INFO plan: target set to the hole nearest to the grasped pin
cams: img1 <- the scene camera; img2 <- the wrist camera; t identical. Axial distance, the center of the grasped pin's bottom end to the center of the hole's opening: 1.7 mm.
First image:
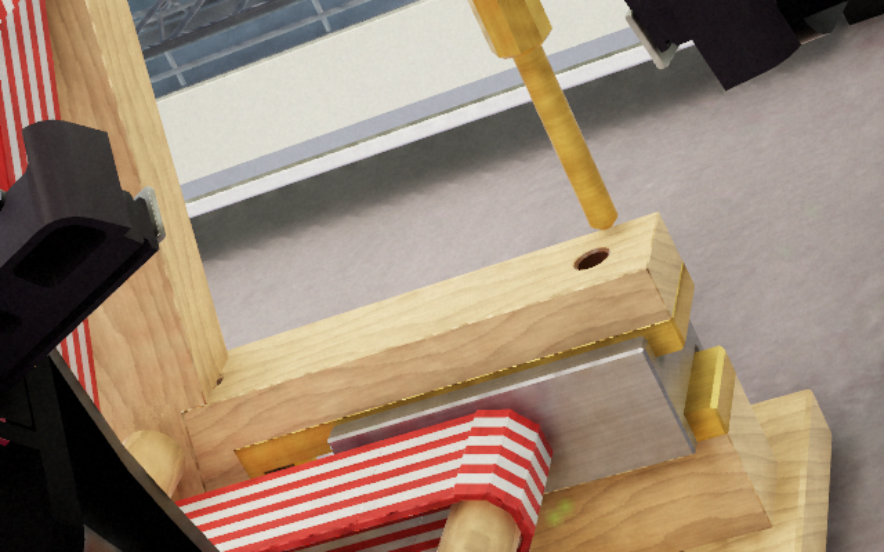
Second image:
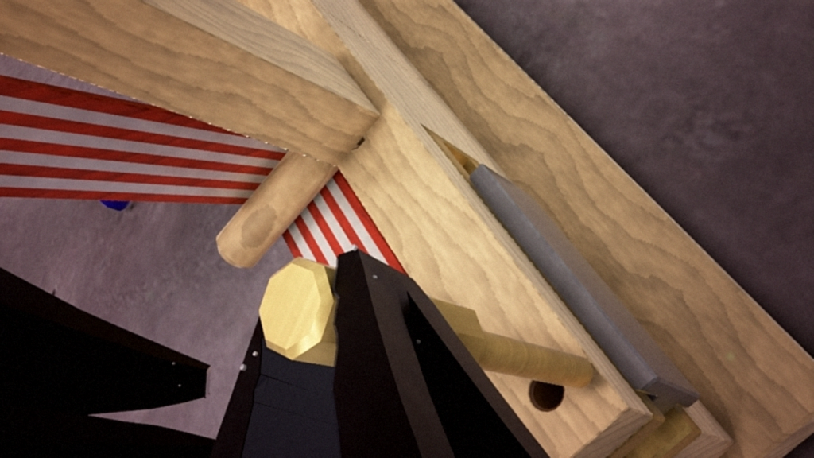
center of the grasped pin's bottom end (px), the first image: [606, 225]
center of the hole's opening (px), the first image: [591, 258]
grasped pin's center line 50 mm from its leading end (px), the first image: [507, 7]
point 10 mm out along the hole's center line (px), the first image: [570, 215]
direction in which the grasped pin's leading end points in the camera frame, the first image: [0.41, 0.80, 0.45]
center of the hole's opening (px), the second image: [546, 391]
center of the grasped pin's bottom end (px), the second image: [581, 373]
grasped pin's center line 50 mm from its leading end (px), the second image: [421, 336]
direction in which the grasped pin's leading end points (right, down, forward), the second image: [0.61, 0.24, 0.75]
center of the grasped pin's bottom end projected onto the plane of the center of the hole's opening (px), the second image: [585, 374]
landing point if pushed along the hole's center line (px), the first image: [610, 232]

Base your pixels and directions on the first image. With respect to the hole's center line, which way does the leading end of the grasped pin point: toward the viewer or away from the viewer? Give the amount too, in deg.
away, 3.2 degrees

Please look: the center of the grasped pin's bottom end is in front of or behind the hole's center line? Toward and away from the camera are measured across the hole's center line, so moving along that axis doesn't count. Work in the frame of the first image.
behind

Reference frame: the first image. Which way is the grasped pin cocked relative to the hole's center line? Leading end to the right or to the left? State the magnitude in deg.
left, 1.2 degrees

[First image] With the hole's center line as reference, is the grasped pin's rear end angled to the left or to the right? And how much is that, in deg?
right, 1.2 degrees

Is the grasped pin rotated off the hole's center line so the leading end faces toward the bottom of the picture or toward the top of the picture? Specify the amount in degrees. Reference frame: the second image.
up, 3.4 degrees
